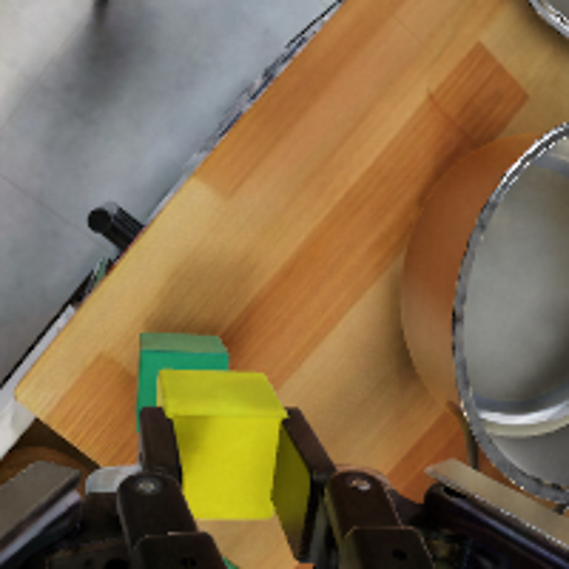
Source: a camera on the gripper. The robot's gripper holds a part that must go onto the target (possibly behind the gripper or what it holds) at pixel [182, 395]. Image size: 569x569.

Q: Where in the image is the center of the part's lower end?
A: (207, 418)
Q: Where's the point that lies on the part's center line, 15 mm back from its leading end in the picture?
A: (214, 443)
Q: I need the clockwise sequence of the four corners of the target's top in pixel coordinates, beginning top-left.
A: (140, 350), (229, 354), (222, 438), (136, 434)
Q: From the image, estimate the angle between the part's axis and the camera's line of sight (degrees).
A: 26°
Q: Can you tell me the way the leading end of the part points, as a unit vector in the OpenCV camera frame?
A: [-0.04, -0.36, 0.93]
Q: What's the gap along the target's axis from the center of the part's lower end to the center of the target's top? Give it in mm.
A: Can't tell exactly from this far: about 29 to 53 mm. A closer look would settle it.
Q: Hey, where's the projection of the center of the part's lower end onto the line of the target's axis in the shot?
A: (191, 433)
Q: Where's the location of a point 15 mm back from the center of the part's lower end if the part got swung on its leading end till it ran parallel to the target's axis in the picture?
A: (213, 438)
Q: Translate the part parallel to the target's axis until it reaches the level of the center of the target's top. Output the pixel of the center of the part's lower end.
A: (196, 382)
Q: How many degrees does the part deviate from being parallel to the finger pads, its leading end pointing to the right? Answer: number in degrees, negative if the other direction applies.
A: 0
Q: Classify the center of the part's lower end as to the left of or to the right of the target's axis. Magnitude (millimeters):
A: right, 5.4 mm
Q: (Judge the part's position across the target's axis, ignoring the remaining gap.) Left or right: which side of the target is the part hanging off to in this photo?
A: right
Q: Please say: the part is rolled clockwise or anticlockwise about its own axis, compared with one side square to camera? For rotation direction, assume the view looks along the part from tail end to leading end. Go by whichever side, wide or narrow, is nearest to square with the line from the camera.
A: clockwise
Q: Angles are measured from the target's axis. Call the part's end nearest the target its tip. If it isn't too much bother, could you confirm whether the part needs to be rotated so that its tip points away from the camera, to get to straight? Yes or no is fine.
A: Yes
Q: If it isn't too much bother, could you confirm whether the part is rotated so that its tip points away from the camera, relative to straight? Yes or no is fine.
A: No
